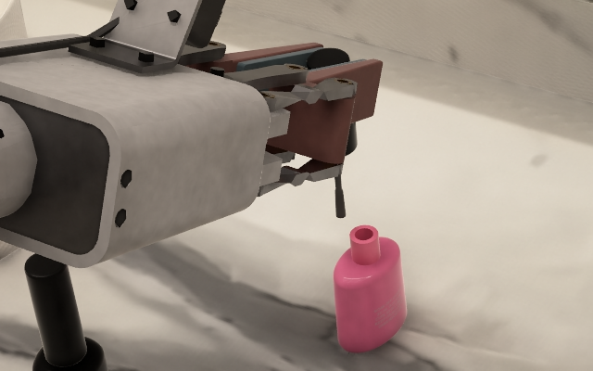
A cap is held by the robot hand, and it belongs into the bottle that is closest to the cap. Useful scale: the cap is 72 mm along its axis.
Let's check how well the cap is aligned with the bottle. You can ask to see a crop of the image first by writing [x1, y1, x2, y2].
[300, 140, 410, 250]
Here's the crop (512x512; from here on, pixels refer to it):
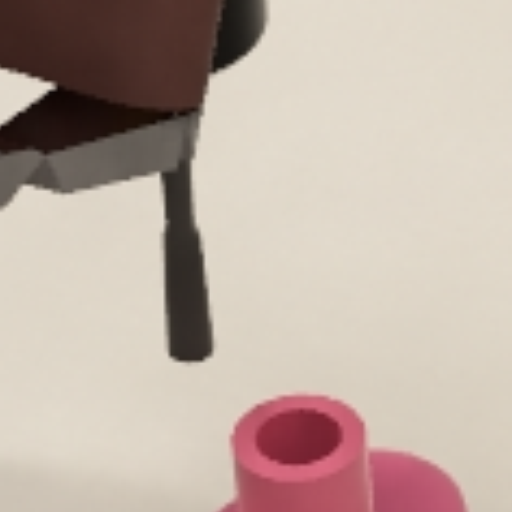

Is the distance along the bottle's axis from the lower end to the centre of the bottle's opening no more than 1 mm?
no
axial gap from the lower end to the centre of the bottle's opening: 7.7 mm
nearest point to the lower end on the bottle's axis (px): (291, 365)
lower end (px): (191, 348)

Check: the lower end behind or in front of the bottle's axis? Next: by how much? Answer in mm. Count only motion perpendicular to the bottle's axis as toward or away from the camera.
3.6 mm behind
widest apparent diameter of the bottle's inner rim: 87 px
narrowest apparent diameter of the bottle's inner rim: 55 px
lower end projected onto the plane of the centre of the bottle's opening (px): (198, 419)
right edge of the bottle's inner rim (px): (342, 432)
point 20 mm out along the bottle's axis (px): (280, 249)
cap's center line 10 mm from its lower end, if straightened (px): (181, 254)
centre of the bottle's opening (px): (298, 437)
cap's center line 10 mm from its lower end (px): (182, 253)
